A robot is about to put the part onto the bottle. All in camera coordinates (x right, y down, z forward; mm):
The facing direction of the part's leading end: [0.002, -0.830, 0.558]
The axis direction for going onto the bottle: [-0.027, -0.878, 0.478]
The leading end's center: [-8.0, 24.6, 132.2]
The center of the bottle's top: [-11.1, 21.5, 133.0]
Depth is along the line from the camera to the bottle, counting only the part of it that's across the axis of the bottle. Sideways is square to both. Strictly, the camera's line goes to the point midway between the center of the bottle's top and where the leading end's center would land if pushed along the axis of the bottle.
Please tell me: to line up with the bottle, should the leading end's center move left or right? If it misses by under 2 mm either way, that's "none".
left

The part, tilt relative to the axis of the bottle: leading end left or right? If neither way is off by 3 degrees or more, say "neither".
neither

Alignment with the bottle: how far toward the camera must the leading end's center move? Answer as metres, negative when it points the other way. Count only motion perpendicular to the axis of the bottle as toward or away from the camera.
0.0005
